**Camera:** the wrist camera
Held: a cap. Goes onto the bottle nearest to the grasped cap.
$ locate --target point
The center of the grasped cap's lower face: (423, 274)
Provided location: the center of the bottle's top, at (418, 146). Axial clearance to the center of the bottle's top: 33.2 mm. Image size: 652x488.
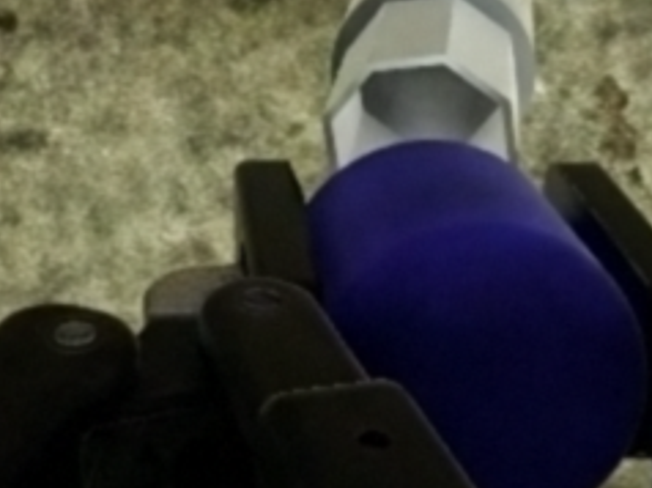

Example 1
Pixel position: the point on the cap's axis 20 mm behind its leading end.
(457, 341)
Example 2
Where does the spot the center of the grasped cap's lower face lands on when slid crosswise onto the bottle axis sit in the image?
(403, 245)
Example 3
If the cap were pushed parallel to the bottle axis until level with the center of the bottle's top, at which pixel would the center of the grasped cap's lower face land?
(435, 170)
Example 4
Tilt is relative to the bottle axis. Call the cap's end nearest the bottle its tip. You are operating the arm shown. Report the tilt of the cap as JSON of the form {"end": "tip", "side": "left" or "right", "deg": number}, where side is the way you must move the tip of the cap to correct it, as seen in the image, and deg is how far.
{"end": "tip", "side": "right", "deg": 13.1}
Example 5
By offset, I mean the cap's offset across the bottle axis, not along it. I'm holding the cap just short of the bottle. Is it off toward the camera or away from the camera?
It's off away from the camera.
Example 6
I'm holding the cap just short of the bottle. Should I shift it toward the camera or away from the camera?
I should shift it toward the camera.
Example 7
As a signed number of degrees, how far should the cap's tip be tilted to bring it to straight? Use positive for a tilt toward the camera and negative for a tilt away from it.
+7.4°
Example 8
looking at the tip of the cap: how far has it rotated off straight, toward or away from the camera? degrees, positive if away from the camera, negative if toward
+7.4°
